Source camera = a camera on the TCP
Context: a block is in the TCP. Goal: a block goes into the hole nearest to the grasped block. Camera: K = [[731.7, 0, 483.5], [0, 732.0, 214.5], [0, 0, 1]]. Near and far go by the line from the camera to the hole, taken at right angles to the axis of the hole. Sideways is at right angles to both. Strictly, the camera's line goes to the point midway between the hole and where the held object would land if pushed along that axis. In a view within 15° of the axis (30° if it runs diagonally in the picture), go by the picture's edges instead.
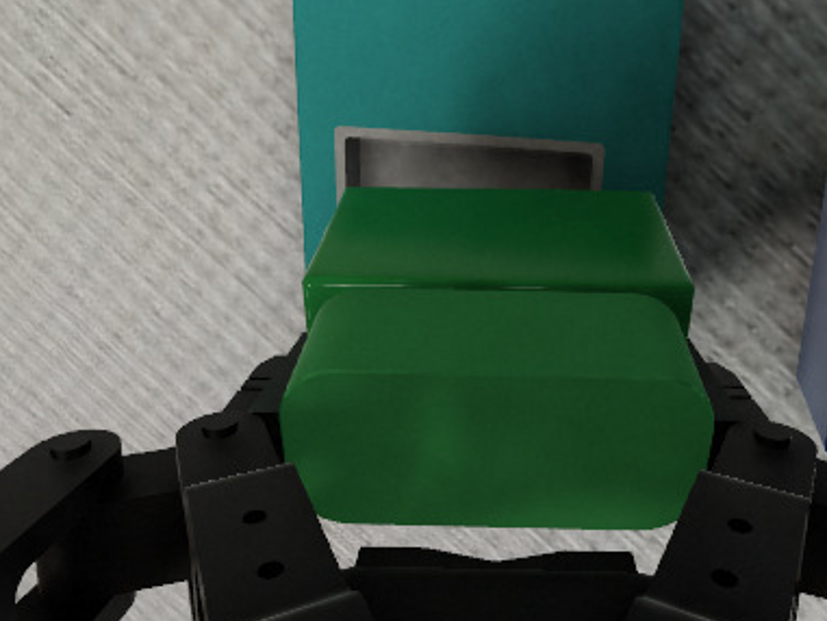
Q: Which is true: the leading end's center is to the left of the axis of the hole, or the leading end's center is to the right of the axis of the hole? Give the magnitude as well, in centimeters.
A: 1.38 cm right
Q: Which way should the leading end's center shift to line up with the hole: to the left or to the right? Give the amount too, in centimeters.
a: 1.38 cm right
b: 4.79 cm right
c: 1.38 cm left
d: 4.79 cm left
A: c
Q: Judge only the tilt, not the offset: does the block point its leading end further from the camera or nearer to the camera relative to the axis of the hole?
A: Nearer
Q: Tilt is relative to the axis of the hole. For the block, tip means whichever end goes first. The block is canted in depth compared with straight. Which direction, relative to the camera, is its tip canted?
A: Toward the camera
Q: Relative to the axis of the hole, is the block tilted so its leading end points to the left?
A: Yes
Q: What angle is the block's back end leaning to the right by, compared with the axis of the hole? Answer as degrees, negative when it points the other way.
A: 13
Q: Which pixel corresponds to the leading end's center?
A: (496, 320)
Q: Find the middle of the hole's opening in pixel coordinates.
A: (462, 263)
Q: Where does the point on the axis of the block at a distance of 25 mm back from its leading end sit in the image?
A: (495, 393)
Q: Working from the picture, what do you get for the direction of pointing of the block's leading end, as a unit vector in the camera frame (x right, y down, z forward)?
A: [0.02, -0.42, 0.91]
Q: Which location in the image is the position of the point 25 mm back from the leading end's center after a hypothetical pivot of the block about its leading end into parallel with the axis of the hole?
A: (471, 375)
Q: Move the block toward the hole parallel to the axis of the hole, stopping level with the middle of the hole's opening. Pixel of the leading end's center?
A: (518, 270)
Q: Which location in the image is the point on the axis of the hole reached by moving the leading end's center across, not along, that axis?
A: (430, 312)
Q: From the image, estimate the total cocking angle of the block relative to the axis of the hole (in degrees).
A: 13
